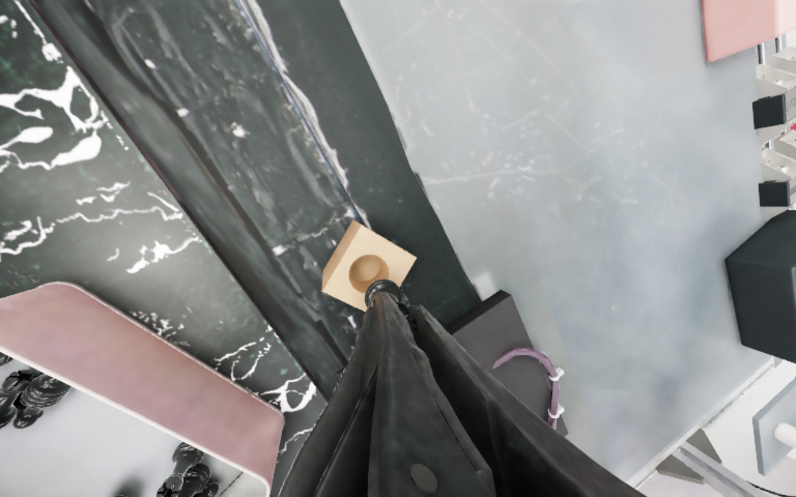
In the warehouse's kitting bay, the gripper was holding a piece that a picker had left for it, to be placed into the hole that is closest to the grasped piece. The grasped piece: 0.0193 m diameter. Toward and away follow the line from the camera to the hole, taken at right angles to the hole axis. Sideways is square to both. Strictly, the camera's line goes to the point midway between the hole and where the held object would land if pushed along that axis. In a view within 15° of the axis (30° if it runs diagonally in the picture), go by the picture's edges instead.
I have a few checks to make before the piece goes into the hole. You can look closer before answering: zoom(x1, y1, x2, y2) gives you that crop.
zoom(310, 210, 420, 320)
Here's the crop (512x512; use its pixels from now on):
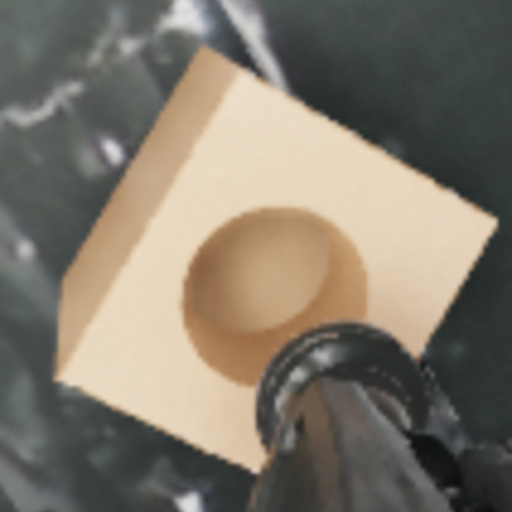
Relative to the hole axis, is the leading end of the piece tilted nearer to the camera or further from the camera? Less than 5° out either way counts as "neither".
neither
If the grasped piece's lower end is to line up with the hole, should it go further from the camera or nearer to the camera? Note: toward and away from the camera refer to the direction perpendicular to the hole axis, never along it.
Nearer
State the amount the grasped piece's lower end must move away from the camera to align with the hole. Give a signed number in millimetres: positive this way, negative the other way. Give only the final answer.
-8.4
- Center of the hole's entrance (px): (276, 298)
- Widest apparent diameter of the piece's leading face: 174 px
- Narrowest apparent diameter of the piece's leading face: 157 px
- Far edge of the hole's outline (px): (322, 374)
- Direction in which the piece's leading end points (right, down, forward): [-0.27, -0.17, 0.95]
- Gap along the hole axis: 17.7 mm
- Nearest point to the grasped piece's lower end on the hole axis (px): (301, 341)
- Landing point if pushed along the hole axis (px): (309, 352)
